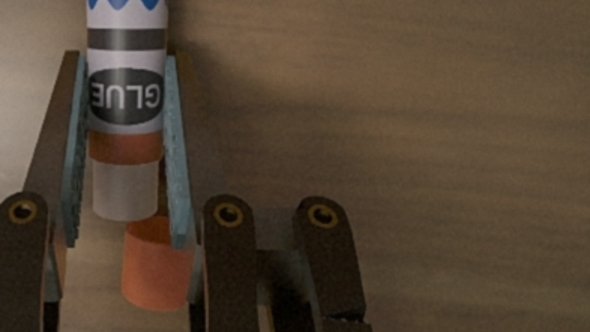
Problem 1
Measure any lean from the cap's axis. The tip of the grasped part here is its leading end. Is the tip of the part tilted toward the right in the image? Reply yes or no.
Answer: yes

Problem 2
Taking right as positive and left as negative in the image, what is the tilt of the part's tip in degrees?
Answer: 4°

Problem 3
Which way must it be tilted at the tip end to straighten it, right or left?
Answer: left

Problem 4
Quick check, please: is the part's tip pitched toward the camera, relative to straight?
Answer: No

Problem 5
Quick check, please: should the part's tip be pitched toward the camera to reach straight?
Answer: Yes

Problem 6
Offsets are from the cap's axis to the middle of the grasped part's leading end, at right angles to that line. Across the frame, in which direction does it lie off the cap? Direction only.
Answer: left

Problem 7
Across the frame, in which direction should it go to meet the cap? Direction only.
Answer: right
